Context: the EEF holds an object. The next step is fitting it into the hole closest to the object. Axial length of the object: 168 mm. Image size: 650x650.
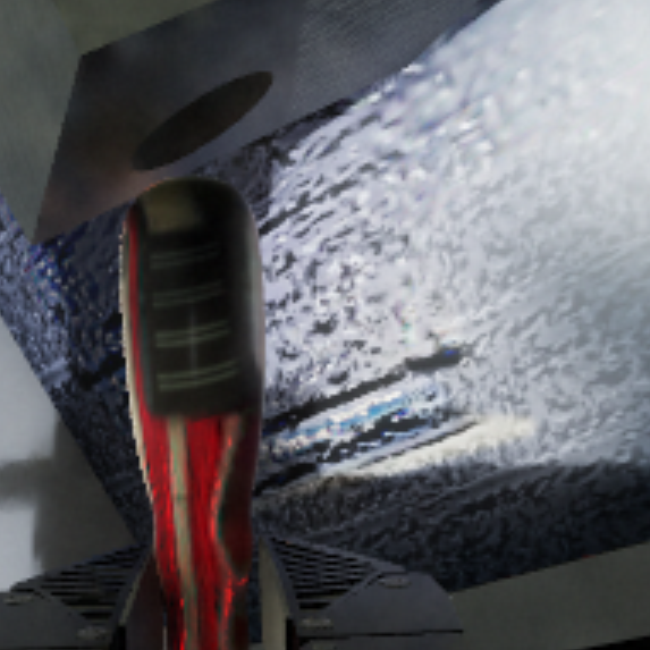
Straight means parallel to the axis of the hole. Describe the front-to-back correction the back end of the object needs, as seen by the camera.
Leaning away from the camera
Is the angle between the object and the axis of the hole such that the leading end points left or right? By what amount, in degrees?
26° right
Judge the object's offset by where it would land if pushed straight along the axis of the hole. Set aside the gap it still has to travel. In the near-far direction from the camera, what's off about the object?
It's too far from the camera.
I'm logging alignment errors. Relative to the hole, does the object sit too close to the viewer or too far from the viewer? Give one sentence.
It sits too far from the viewer.
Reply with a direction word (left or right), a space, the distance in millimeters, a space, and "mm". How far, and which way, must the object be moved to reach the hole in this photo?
right 7.2 mm
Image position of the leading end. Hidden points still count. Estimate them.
(187, 178)
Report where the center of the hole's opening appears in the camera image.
(200, 124)
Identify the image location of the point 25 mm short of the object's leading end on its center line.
(193, 298)
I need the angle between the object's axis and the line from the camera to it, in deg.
76
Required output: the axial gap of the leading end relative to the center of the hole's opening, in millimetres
5.6
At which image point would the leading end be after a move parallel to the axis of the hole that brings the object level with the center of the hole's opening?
(175, 153)
